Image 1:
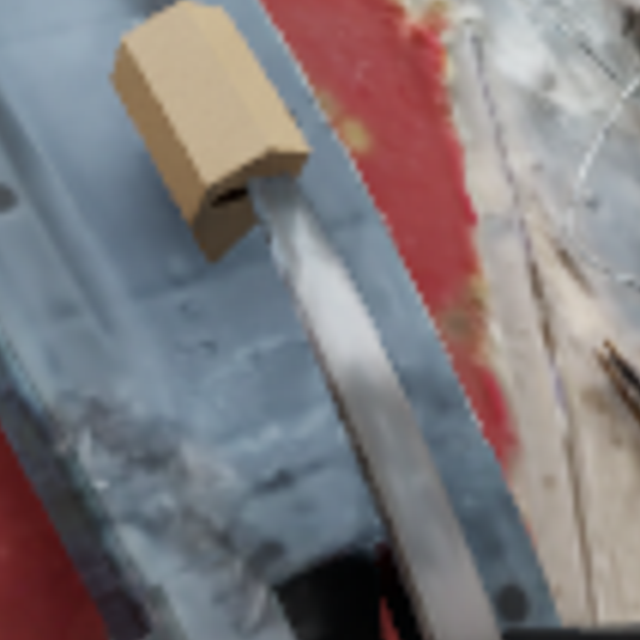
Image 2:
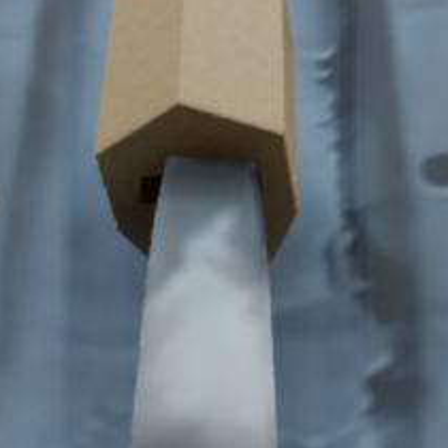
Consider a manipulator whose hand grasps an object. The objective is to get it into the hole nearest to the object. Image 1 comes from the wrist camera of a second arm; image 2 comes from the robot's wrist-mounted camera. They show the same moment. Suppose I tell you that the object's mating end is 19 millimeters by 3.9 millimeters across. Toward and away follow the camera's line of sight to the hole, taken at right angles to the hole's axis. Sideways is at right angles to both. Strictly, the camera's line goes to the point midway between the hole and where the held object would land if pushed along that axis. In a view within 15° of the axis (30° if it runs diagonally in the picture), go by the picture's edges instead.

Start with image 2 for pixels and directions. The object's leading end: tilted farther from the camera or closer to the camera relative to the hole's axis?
closer
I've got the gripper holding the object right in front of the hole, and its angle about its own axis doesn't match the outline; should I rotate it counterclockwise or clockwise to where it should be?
Rotate it 16° counterclockwise.
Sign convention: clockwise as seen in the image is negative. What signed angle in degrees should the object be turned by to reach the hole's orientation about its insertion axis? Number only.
16
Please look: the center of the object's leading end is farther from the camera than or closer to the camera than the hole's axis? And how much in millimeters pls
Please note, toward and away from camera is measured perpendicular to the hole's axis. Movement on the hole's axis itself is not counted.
closer, 5.6 mm
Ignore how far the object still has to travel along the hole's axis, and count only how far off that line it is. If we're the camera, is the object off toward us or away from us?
toward us
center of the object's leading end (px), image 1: (267, 177)
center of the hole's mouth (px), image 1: (250, 189)
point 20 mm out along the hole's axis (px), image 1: (287, 256)
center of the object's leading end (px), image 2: (211, 163)
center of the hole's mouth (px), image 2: (197, 185)
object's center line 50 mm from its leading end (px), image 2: (203, 425)
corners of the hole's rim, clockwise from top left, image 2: (131, 178), (258, 164), (264, 192), (139, 205)
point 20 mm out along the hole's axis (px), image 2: (193, 272)
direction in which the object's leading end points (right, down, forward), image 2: [0.02, -0.78, 0.62]
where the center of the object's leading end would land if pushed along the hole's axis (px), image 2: (211, 161)
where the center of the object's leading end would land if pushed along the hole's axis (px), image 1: (266, 175)
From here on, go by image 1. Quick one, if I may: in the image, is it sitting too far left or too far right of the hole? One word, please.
right
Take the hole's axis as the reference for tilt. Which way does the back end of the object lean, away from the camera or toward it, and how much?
Away from the camera, 4 degrees.
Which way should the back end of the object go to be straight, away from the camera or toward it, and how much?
Toward the camera, 4 degrees.
